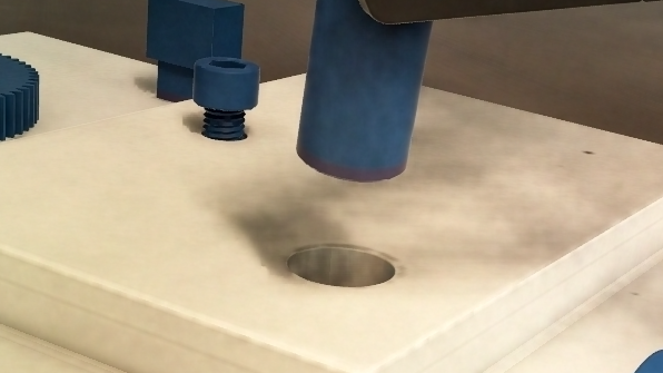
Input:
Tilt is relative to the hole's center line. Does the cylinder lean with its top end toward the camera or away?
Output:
toward
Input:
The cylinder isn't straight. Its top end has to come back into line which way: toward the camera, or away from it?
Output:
away
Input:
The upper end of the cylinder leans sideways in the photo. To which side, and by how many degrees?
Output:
Right, 4°
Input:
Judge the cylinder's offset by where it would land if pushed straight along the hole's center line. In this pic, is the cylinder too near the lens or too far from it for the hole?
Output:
Too near
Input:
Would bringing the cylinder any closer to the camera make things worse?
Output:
Yes
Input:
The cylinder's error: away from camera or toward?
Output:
Toward the camera.
